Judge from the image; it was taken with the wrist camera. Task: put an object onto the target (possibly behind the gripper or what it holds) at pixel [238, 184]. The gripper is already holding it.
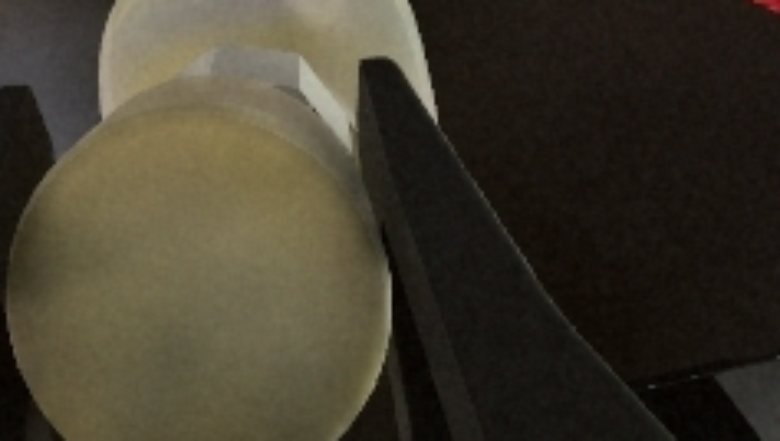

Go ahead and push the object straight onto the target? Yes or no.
No. Swing the object's tail end 7.9° away from the camera, pivoting on its leading end. Shift the object 1.9 mm right. Then push it straight on.

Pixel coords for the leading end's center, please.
(212, 233)

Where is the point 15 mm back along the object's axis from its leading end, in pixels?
(200, 282)

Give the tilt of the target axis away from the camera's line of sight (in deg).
21.9

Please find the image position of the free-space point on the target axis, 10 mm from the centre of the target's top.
(233, 218)

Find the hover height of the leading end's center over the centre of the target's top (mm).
15.7

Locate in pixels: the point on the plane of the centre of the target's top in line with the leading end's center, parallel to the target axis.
(223, 179)

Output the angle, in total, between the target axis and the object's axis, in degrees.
7.9
